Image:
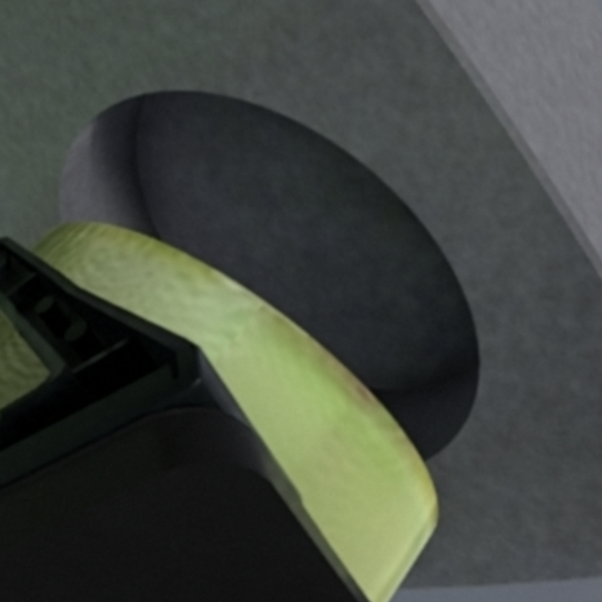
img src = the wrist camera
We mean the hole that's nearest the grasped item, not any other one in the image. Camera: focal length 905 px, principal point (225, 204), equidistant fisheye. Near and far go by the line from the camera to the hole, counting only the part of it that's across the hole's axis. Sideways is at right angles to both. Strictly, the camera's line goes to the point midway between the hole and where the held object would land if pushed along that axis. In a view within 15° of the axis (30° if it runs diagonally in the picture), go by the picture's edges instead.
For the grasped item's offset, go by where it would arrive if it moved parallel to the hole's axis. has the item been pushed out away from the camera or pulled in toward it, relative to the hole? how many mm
pushed out away from the camera, 5.4 mm
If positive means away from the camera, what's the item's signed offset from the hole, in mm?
+5.4 mm
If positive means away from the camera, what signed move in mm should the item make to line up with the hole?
-5.4 mm
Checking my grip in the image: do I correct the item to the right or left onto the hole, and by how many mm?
Left, 6.9 mm
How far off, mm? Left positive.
-6.9 mm
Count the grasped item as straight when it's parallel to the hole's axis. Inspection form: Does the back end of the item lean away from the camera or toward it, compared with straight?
The back end leans 13° away from the camera.
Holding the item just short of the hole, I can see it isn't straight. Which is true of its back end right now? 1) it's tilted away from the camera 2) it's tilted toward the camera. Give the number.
1
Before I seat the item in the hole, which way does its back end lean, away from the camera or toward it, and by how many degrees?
Away from the camera, by 13 degrees.
